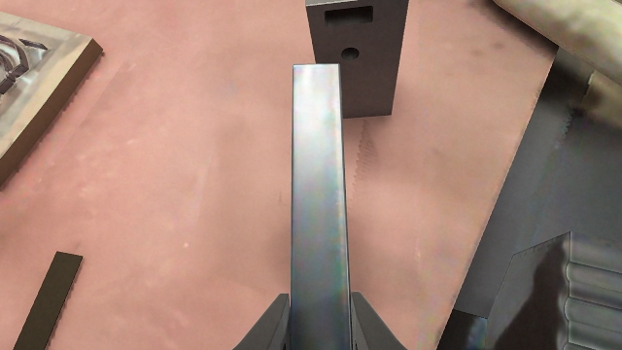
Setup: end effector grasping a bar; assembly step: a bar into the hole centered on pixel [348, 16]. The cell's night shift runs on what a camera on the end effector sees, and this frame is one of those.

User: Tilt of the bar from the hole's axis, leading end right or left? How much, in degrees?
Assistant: 0°
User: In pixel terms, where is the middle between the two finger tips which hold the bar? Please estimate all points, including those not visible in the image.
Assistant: (320,307)
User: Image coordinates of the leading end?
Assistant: (316,68)
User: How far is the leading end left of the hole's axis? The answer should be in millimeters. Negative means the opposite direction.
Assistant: 14.4
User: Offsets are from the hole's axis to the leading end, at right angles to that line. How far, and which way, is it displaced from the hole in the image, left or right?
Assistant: 14.4 mm left
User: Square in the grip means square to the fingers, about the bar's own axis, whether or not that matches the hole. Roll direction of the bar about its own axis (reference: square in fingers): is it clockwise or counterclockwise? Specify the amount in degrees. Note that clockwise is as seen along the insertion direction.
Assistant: 2° clockwise
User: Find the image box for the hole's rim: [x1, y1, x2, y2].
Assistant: [323, 5, 373, 27]
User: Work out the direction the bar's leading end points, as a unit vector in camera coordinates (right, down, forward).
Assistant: [-0.01, -0.95, 0.32]
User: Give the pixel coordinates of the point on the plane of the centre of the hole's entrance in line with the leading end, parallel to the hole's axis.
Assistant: (315,25)
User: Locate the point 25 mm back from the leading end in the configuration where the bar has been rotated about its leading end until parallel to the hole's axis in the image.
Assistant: (317,120)
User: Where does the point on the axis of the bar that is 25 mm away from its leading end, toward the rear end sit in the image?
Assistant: (317,122)
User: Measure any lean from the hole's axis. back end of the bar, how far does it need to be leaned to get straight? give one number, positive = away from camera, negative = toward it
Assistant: -4°
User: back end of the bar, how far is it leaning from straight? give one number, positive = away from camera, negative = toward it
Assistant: +4°
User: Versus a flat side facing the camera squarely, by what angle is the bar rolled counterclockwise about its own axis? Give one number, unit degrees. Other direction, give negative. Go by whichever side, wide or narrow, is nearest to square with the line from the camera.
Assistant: -1
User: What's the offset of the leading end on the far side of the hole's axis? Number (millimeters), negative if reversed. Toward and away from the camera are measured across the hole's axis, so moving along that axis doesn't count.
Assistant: 3.6
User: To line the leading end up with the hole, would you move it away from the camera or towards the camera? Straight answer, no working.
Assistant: Towards
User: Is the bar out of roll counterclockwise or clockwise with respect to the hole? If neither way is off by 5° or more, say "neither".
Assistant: Clockwise
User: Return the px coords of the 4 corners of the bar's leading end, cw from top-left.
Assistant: (292,62), (340,61), (339,73), (293,74)
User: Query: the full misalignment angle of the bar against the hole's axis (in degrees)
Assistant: 4
